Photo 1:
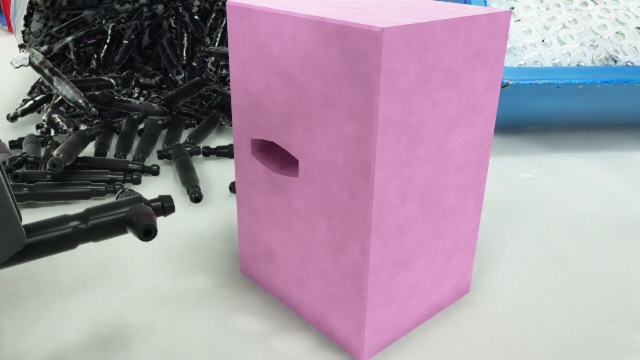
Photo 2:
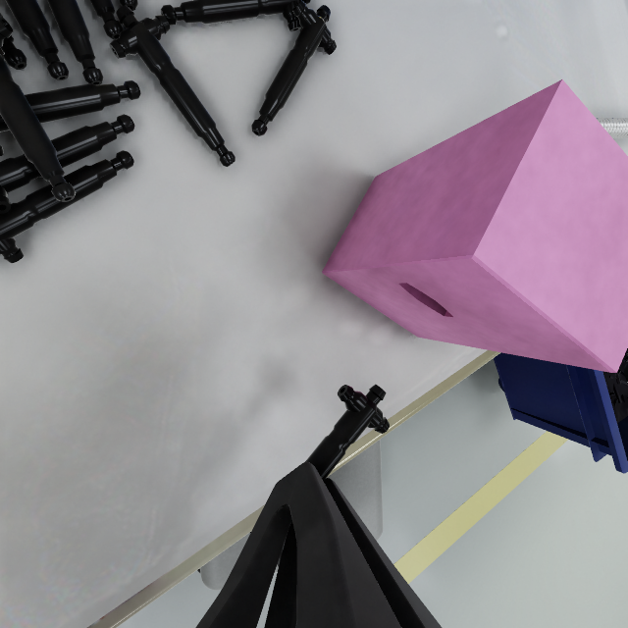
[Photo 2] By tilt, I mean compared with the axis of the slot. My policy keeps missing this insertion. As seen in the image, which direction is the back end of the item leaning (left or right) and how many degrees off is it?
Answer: Left, 11 degrees
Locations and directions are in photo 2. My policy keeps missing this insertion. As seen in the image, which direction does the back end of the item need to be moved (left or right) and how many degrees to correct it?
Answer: Right, 11 degrees
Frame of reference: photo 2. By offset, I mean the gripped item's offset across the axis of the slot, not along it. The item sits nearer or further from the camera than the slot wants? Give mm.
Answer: Further, 3.7 mm.
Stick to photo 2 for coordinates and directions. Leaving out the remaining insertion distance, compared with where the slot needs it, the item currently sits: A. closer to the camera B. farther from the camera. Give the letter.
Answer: B
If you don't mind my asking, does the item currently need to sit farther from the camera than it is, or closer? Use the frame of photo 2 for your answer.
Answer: closer
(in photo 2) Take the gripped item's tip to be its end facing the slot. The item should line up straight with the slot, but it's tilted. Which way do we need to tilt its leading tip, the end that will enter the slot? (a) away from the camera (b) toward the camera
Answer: b
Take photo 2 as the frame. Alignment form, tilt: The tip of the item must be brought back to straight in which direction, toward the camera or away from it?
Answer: The tip must be brought back 3° toward the camera.
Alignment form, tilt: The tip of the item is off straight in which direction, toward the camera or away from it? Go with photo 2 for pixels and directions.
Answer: The tip is off straight by 3° away from the camera.
